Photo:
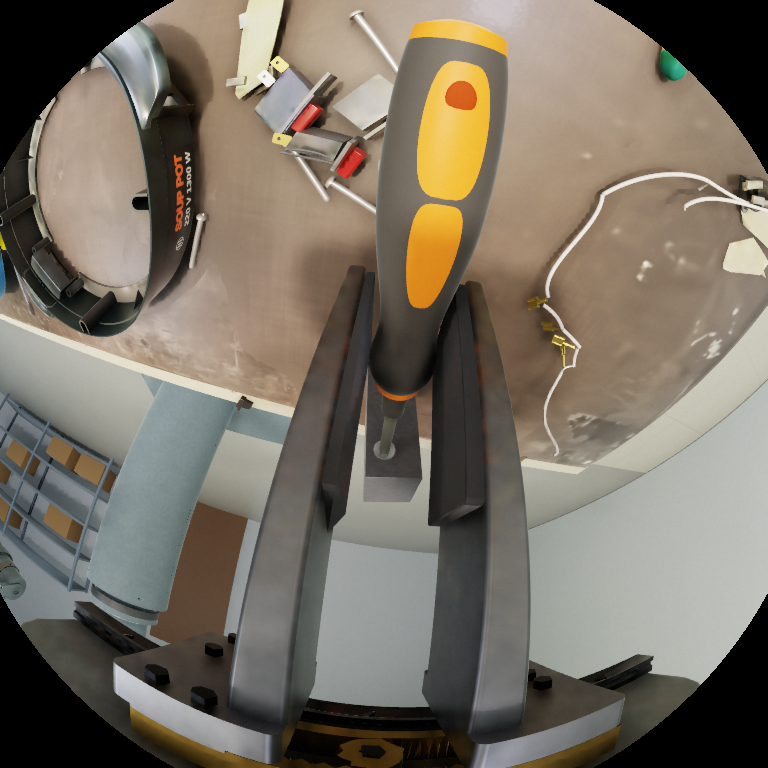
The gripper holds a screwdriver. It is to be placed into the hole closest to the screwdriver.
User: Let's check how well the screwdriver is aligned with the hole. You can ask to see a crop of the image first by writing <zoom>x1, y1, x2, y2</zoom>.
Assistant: <zoom>320, 400, 420, 500</zoom>
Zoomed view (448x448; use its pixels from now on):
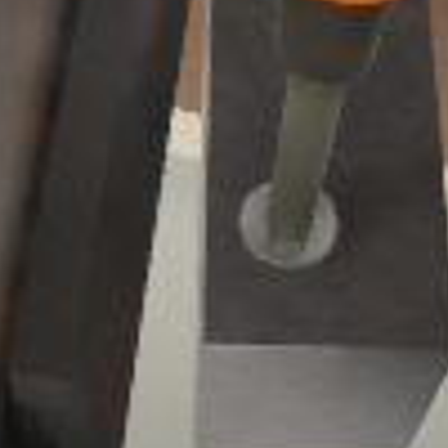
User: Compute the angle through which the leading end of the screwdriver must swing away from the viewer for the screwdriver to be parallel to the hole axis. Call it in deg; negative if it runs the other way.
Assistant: -5.1
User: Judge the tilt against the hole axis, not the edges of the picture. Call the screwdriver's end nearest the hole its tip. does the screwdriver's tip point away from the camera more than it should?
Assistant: yes
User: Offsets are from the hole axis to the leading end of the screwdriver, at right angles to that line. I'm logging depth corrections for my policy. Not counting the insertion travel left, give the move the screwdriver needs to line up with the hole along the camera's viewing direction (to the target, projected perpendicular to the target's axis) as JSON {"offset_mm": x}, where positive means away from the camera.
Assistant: {"offset_mm": 3.5}
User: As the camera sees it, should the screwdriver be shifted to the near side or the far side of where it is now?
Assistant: the far side
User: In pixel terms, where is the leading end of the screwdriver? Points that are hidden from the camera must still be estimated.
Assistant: [283, 248]
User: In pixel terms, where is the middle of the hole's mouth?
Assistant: [288, 222]
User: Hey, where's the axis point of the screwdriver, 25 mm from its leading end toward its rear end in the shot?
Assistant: [302, 153]
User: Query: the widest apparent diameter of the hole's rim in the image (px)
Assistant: 92 px
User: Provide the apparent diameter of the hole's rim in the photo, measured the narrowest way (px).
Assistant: 79 px
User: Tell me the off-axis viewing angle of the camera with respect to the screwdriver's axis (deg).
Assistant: 21.8°
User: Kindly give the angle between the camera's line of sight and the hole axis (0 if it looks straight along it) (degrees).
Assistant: 28.1°
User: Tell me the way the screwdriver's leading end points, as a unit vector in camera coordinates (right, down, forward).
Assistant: [-0.08, 0.57, 0.82]
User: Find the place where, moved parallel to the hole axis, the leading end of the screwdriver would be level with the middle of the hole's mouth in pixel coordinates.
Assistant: [283, 249]
